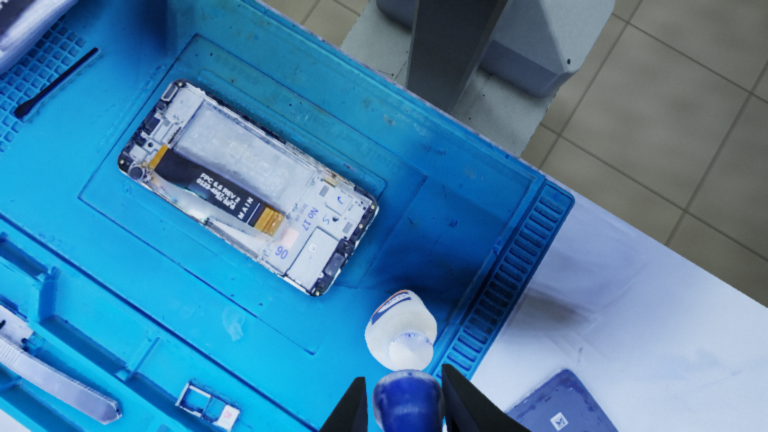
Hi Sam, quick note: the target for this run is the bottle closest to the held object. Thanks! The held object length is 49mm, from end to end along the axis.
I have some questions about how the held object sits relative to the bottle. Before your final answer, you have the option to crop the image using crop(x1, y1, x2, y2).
crop(350, 282, 500, 432)
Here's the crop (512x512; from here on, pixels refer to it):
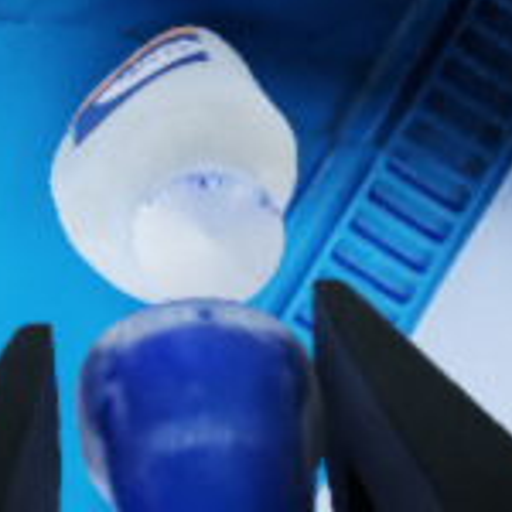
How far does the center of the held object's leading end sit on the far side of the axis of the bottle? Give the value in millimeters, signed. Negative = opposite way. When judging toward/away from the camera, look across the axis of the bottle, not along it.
4.8
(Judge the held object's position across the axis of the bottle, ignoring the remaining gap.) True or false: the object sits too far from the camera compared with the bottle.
True
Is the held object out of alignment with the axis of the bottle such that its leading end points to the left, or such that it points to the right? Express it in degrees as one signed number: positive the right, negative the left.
0
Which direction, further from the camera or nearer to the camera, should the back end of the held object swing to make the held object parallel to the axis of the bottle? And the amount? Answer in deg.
Nearer, 20°
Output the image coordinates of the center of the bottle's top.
(208, 238)
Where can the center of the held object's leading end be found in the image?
(194, 388)
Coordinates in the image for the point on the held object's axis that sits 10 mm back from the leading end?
(210, 482)
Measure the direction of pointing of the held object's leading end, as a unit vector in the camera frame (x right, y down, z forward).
[-0.06, -0.25, 0.97]
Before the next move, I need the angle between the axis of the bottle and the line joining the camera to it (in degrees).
19°
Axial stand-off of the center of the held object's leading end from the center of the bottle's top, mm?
25.1 mm
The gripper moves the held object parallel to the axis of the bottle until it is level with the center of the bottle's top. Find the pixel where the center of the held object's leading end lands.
(179, 286)
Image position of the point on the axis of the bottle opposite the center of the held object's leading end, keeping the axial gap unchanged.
(229, 328)
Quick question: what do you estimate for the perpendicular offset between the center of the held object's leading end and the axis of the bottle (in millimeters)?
6.4 mm
